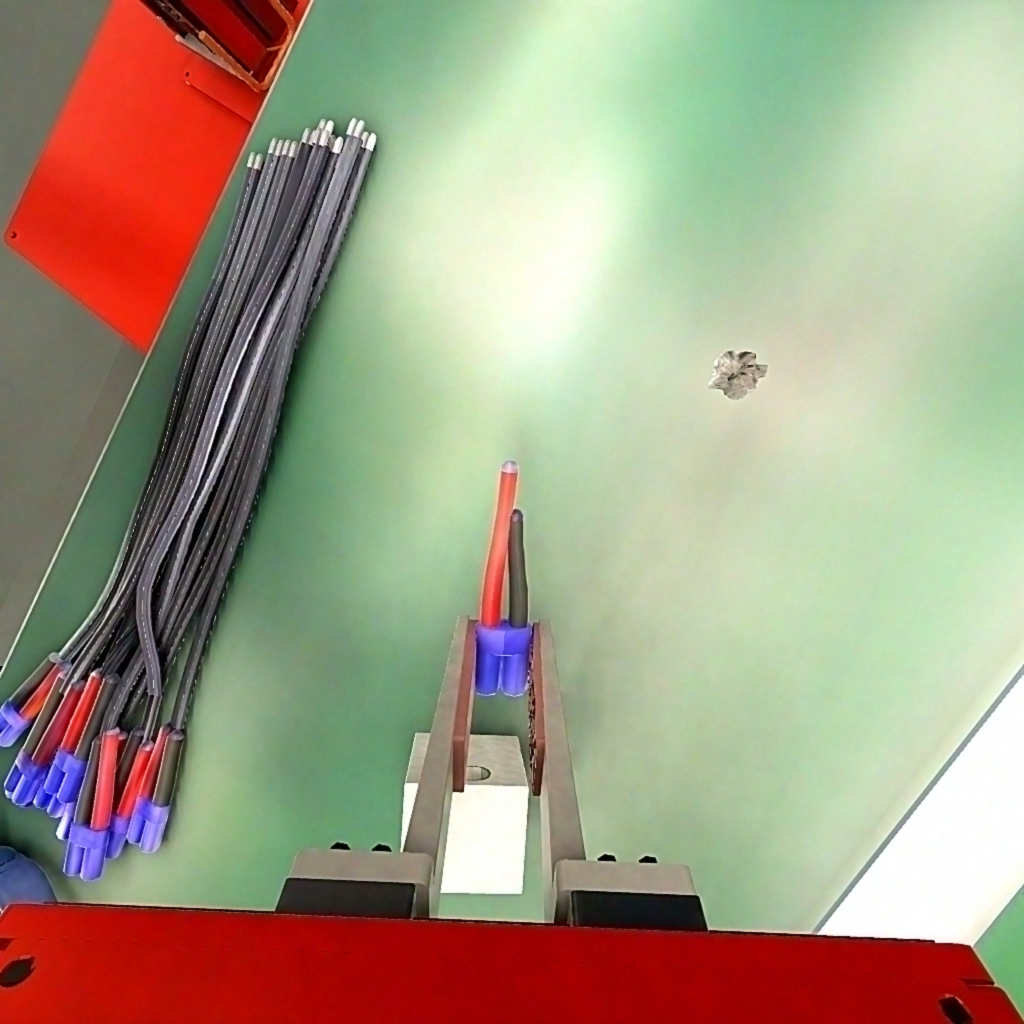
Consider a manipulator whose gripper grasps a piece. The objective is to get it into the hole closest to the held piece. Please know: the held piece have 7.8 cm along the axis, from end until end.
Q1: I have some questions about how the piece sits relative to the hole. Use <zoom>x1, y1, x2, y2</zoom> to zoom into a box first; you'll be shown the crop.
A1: <zoom>340, 420, 780, 860</zoom>
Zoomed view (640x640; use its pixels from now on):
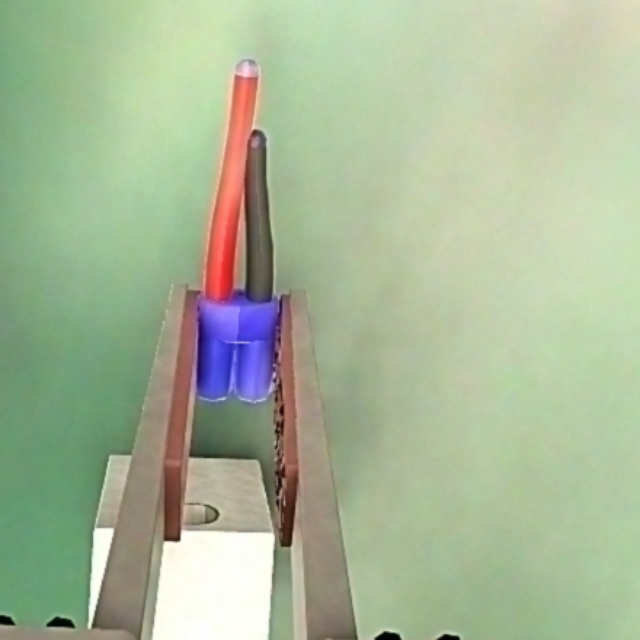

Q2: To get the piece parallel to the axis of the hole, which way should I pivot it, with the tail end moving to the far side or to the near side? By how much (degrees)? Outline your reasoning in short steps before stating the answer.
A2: If it were straight, the piece would be seen about 73° from end-on
It's seen about 57° from end-on
Its tail end leans 73 - 57 = 16° to the near side, so its leading end points to the far side
Answer: far side, 16°

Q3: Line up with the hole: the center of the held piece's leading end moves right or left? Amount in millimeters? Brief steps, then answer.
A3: Leading end at (232, 391), hole at (175, 513)
Gap along the axis ≈ 34.5 mm
Pushed straight in, it lands at (223, 540)
Its miss has a component of 48.8 px right
Scale that way ≈ 4.21 px/mm
Offset = 48.8 / 4.21 = 11.6 mm
Answer: left, 11.6 mm

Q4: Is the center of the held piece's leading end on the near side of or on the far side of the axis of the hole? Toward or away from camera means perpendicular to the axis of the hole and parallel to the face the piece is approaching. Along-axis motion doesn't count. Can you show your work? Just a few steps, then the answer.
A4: Leading end at (232, 391), hole at (175, 513)
Gap along the axis ≈ 34.5 mm
Pushed straight in, it lands at (223, 540)
Its miss has a component of 24.6 px to the near side
Scale that way ≈ 1.95 px/mm
Offset = 24.6 / 1.95 = 12.6 mm
Answer: near side
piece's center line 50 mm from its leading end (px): (245, 188)
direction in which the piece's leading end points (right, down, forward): [-0.06, 0.95, 0.29]
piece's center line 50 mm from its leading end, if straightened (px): (246, 175)
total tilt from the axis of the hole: 16°
